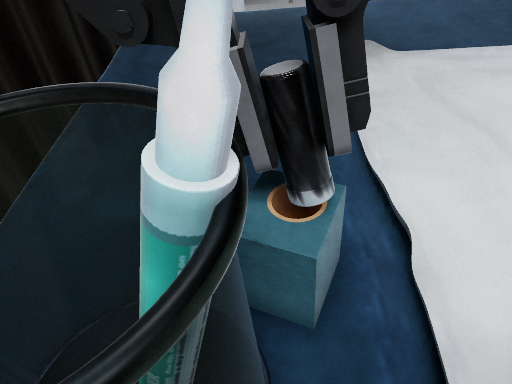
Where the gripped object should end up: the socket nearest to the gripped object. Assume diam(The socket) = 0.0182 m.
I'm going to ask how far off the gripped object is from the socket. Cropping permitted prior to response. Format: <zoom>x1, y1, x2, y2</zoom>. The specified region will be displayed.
<zoom>170, 40, 390, 260</zoom>
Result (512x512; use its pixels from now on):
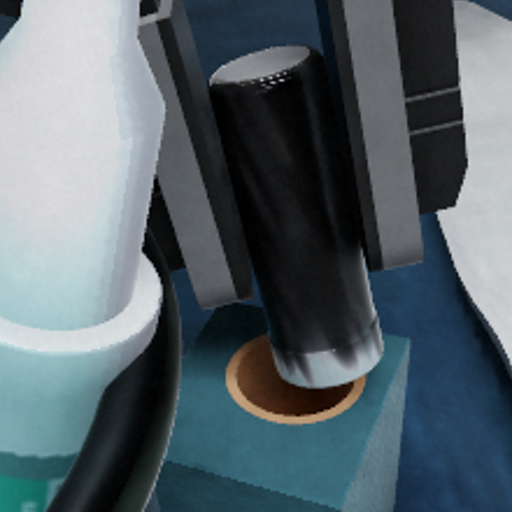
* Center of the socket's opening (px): (295, 373)
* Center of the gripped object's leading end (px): (329, 357)
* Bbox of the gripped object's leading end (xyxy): [276, 327, 383, 389]
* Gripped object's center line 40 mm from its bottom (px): (270, 97)
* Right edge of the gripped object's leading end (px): (383, 348)
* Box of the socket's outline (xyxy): [236, 335, 355, 416]
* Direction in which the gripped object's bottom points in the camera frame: [0.26, 0.82, 0.51]
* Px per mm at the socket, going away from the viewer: 4.4
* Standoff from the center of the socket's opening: 0.47 cm
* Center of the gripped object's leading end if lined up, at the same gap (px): (295, 350)
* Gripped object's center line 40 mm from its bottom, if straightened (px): (334, 107)
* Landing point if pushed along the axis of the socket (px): (328, 380)
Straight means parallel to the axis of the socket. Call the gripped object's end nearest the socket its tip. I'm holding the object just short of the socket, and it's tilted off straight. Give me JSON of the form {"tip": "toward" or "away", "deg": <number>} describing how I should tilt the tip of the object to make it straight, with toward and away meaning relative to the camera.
{"tip": "away", "deg": 8}
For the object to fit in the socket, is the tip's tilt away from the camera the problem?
No
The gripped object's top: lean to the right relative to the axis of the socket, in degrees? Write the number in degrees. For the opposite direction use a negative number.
-11
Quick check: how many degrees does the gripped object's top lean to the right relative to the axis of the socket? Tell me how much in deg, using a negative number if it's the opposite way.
-11
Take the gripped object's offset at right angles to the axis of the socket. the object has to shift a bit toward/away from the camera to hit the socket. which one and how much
away, 1.3 mm
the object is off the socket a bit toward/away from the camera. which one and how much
toward, 1.3 mm
